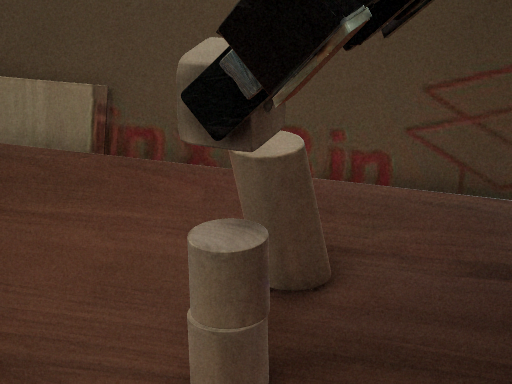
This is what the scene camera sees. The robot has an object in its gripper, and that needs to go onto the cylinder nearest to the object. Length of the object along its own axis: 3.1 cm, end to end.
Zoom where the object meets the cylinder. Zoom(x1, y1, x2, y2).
zoom(90, 40, 340, 290)
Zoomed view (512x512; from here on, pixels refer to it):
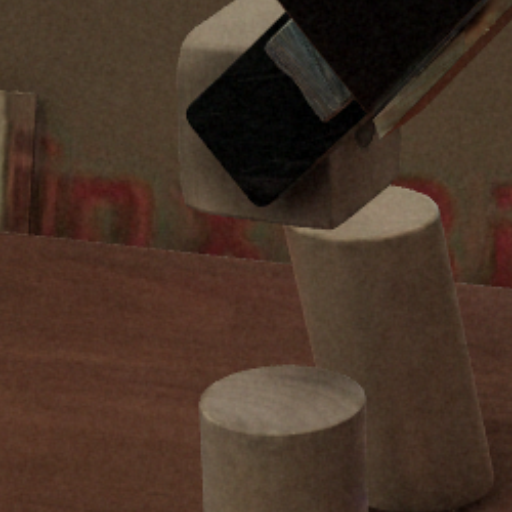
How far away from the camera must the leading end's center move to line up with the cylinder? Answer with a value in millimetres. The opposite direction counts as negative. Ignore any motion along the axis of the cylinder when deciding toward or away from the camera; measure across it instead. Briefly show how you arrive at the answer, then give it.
Leading end at (290, 194), cylinder at (282, 398)
Gap along the axis ≈ 34.1 mm
Pushed straight on, it lands at (297, 376)
Its miss has a component of 21.0 px away from the camera
Scale that way ≈ 2.41 px/mm
Offset = 21.0 / 2.41 = 8.7 mm
Final answer: -8.7
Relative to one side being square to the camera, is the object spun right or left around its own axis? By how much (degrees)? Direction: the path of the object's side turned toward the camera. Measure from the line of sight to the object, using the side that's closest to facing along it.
26° left
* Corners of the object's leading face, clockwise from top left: (176, 212), (251, 157), (402, 177), (332, 234)
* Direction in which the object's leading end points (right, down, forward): [0.03, 0.92, 0.38]
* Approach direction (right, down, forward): [0.03, 0.92, 0.39]
